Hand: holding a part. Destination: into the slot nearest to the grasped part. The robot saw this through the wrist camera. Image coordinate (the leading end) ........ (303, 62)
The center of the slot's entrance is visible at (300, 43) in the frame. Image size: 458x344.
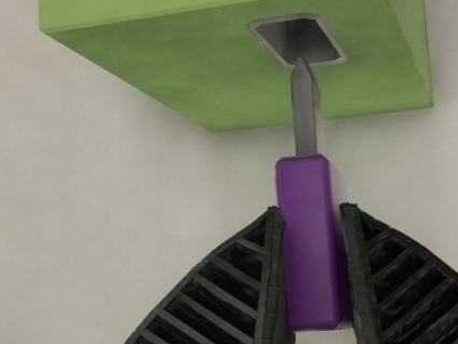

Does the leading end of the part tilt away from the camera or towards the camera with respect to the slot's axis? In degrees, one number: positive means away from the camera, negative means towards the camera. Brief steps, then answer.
Leading end at (303, 62)
30 mm back along its center line: (317, 238)
If it were straight, that would be at (315, 238)
The difference has a component of 0.0 px away from the camera
At about 0.58 px/mm, that's 0.0 / 0.58 = 0.0 mm
Its back end leans asin(0.0 / 30) = 0° that way
So: 0
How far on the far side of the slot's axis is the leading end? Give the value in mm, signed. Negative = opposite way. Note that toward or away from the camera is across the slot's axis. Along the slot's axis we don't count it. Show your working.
Leading end at (303, 62), slot at (300, 43)
Gap along the axis ≈ 1.6 mm
Pushed straight in, it lands at (303, 53)
Its miss has a component of 9.8 px away from the camera
Scale that way ≈ 1.76 px/mm
Offset = 9.8 / 1.76 = 5.6 mm
So: +5.6
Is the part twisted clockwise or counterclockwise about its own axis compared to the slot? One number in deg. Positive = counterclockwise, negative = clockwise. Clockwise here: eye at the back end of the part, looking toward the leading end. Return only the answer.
-3
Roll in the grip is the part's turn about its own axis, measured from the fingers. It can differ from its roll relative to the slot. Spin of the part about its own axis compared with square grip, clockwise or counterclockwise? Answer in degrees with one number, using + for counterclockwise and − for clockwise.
+6
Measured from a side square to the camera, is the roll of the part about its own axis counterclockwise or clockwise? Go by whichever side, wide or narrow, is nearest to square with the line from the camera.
Counterclockwise
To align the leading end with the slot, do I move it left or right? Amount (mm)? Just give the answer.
Left, 0.3 mm
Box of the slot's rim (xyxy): [251, 16, 343, 66]
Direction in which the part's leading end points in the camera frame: [-0.06, -0.98, 0.17]
